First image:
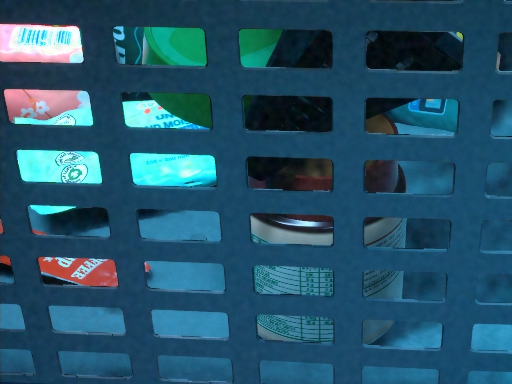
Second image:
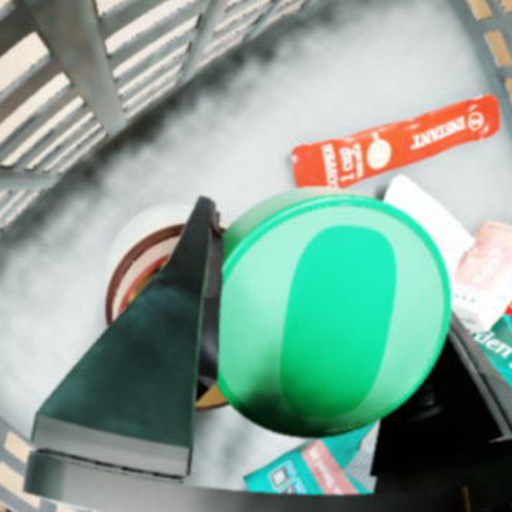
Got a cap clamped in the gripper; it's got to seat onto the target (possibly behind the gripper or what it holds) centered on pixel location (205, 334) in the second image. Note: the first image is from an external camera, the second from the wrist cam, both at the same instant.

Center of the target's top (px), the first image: (318, 135)
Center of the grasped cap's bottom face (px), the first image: (233, 74)
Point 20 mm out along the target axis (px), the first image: (318, 88)
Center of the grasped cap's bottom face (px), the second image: (315, 303)
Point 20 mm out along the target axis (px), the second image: (221, 363)
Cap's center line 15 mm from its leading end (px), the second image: (332, 322)
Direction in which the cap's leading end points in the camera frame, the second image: [-0.33, -0.19, 0.92]
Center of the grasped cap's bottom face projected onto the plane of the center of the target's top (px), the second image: (286, 281)
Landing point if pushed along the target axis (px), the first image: (236, 125)
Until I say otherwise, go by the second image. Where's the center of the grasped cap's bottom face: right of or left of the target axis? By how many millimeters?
29 mm right
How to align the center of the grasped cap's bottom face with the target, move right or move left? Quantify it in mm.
29 mm left
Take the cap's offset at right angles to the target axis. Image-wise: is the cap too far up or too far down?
Too far up
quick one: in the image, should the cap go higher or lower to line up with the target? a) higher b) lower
b
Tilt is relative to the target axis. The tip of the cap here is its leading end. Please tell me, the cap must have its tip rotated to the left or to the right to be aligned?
To the left.
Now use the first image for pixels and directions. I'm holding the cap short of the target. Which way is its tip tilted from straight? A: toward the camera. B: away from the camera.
B
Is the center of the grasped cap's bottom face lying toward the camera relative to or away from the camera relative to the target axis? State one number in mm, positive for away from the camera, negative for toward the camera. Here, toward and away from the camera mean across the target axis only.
8
